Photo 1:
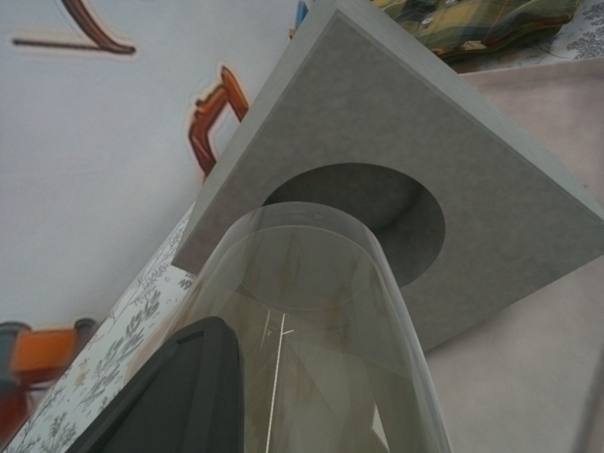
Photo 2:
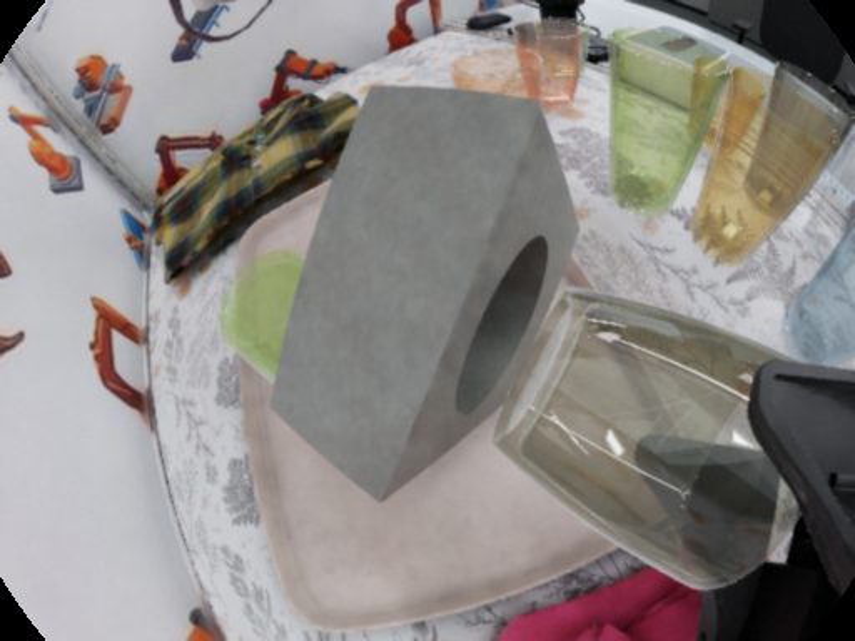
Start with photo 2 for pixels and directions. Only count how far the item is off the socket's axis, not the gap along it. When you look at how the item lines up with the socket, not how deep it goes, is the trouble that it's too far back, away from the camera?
No
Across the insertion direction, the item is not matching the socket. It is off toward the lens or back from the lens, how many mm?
Toward the lens, 16 mm.
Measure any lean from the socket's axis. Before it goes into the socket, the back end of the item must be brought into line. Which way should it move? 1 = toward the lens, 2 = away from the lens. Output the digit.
2
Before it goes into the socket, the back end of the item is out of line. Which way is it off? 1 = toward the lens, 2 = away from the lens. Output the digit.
1
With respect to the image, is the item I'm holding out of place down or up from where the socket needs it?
down
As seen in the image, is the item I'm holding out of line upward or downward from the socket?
downward
